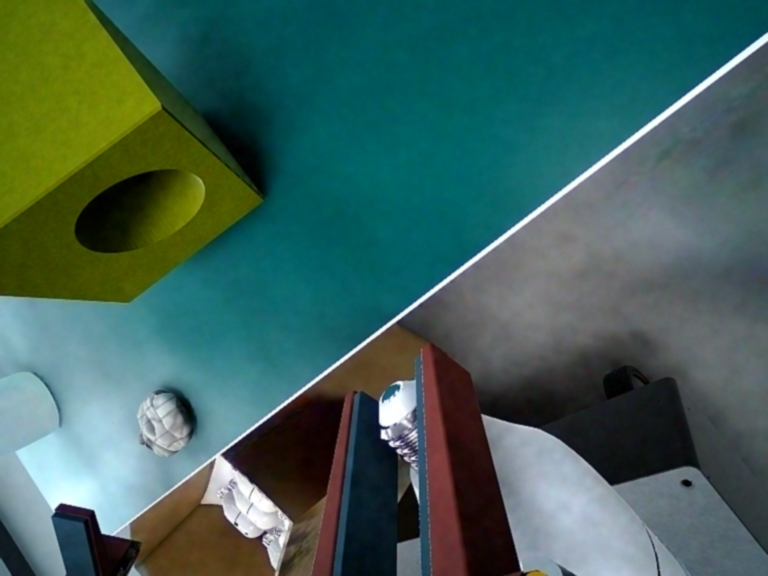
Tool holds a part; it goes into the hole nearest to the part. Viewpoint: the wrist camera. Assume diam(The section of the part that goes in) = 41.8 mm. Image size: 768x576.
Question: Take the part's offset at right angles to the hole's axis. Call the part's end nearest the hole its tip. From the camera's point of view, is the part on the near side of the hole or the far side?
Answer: The near side.
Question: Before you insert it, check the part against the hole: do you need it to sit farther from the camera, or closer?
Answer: Farther
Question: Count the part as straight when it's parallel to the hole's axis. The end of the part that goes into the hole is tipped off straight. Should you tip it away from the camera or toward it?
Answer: away
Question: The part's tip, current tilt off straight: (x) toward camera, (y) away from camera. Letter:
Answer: x
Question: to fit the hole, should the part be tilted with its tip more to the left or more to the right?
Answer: right
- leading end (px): (389, 392)
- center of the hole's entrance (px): (146, 213)
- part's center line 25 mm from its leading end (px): (439, 442)
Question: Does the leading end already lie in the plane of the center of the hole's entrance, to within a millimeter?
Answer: no
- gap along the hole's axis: 98 mm
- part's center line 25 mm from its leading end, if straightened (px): (437, 456)
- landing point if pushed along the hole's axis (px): (214, 159)
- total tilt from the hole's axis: 17 degrees
